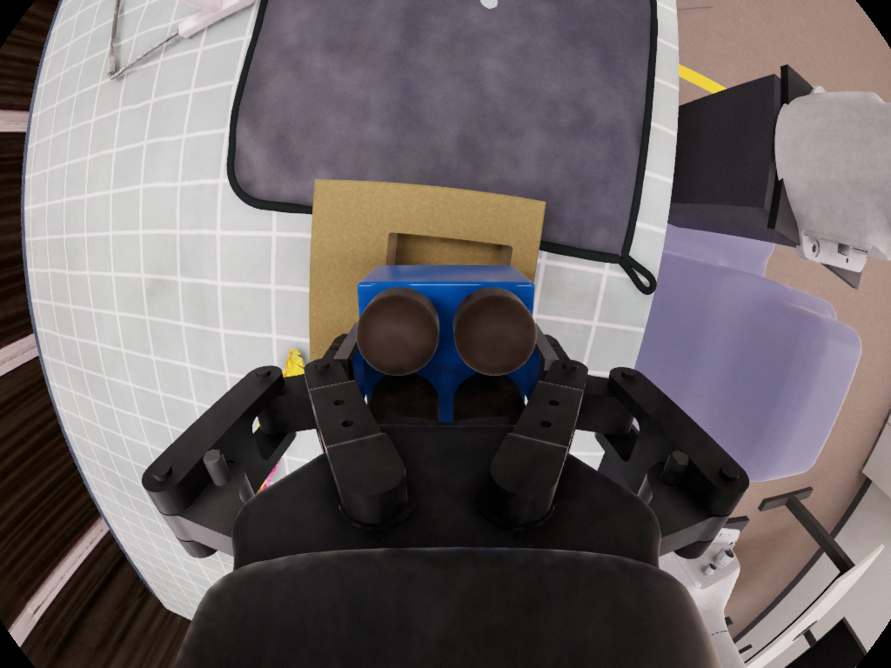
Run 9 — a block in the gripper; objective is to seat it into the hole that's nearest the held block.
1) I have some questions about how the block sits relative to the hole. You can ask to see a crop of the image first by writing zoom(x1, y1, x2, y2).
zoom(270, 160, 540, 430)
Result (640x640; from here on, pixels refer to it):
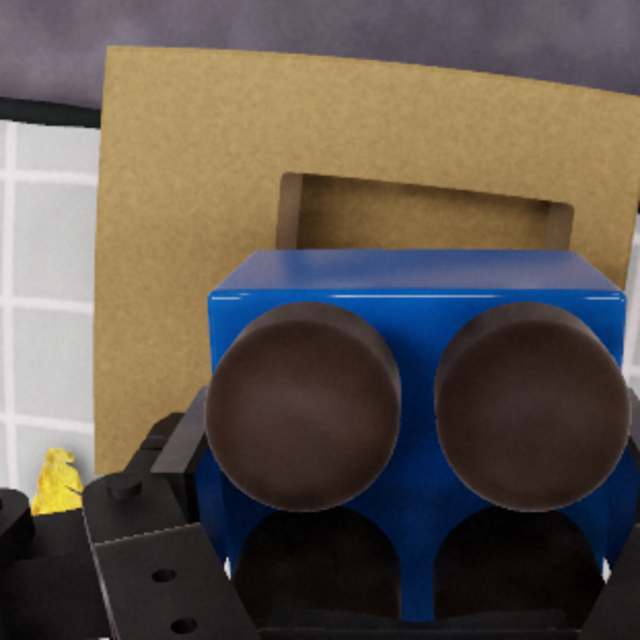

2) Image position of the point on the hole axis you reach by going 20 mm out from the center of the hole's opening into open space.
(411, 352)

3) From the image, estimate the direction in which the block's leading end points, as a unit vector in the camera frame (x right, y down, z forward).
[-0.01, -0.34, 0.94]

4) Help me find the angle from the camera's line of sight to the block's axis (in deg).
19°

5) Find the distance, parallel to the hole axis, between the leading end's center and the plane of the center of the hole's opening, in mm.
Unclear when looking along the axis: about 11 to 31 mm. A look from the side would settle it.

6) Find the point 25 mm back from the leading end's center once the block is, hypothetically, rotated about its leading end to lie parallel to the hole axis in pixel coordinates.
(414, 453)

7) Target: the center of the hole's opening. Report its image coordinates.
(412, 329)

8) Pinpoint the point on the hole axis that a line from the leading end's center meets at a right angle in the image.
(411, 361)

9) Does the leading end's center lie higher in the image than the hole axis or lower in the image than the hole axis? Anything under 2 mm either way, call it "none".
Lower

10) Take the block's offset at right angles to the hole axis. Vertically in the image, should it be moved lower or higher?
Higher

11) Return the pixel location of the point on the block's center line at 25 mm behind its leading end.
(416, 454)

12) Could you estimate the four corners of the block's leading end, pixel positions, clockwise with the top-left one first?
(251, 250), (580, 250), (561, 544), (268, 544)

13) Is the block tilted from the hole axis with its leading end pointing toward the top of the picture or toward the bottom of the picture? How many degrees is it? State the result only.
Up, 1°

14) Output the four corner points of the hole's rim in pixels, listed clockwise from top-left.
(281, 171), (575, 204), (532, 477), (262, 448)

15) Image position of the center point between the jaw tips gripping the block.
(416, 440)

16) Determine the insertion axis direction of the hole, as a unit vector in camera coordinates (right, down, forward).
[0.01, -0.32, 0.95]

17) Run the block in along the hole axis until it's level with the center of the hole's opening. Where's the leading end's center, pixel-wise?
(416, 368)

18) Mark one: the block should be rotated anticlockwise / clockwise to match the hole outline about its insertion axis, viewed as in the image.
clockwise

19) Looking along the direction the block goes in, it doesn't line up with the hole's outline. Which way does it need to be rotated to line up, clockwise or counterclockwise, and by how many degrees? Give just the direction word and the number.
clockwise 6

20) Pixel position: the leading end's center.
(415, 405)
